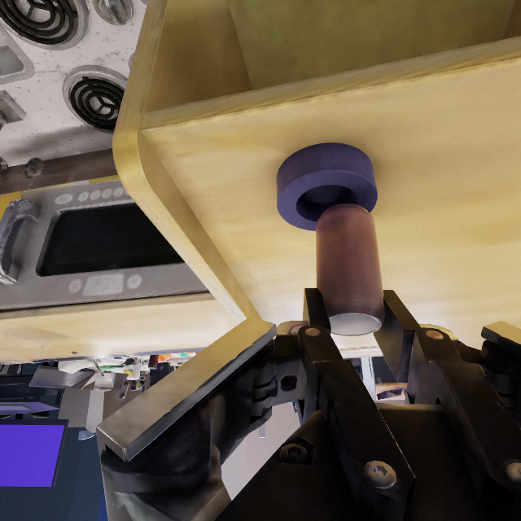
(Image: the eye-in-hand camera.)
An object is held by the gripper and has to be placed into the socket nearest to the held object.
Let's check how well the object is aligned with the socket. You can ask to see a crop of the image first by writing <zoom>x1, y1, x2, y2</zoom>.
<zoom>220, 180, 440, 400</zoom>
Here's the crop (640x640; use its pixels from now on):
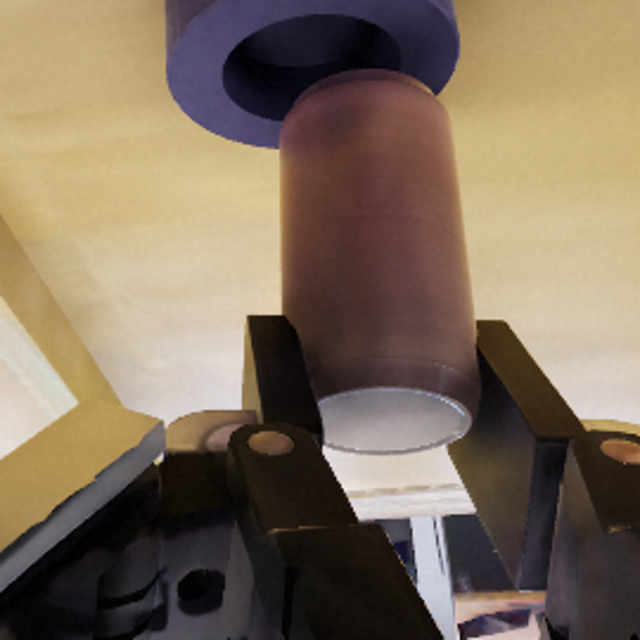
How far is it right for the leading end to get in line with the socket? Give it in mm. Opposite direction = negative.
-7
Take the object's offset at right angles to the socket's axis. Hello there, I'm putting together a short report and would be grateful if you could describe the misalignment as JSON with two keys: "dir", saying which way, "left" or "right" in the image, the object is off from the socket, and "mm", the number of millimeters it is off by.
{"dir": "right", "mm": 7}
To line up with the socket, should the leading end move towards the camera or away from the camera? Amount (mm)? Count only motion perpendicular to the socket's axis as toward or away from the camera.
8 mm towards
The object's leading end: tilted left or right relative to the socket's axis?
Right
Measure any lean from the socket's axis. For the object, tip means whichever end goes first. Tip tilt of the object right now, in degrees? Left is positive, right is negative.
-3°
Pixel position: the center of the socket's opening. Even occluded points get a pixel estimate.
[311, 72]
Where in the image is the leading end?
[363, 116]
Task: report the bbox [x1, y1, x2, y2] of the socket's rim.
[221, 14, 402, 122]
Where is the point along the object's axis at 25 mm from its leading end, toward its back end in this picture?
[371, 245]
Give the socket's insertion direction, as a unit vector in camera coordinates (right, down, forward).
[0.00, -0.88, 0.48]
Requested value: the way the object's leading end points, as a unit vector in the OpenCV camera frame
[0.07, -0.84, 0.54]
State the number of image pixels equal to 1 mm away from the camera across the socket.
3.7
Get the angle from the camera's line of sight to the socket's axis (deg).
54
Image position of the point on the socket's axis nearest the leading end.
[313, 93]
